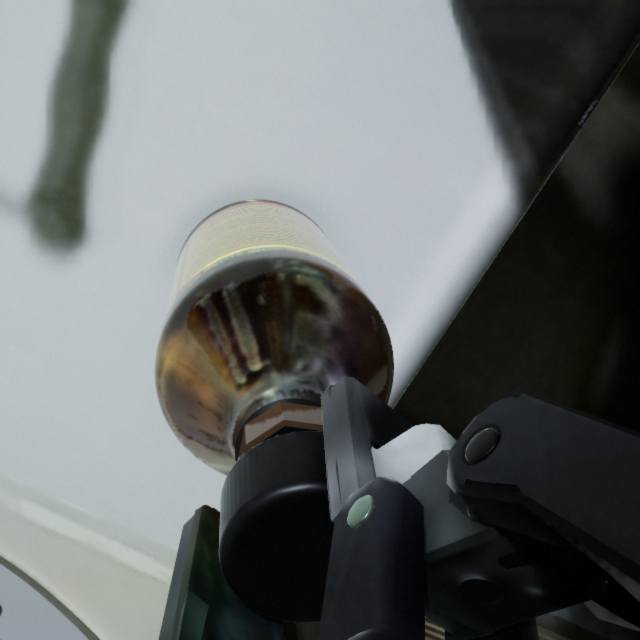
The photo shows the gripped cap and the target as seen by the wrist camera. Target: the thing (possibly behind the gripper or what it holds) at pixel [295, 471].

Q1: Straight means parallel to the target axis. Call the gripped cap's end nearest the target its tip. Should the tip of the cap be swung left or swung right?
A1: It should be swung left.

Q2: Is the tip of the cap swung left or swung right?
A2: It's swung right.

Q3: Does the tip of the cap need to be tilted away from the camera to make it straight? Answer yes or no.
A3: yes

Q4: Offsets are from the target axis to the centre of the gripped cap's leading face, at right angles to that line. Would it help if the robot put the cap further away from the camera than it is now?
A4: Yes

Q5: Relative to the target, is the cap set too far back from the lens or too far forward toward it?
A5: Too far forward toward the lens, 7.6 mm.

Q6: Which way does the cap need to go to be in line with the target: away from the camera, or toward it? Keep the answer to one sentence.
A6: It needs to go away from the camera.
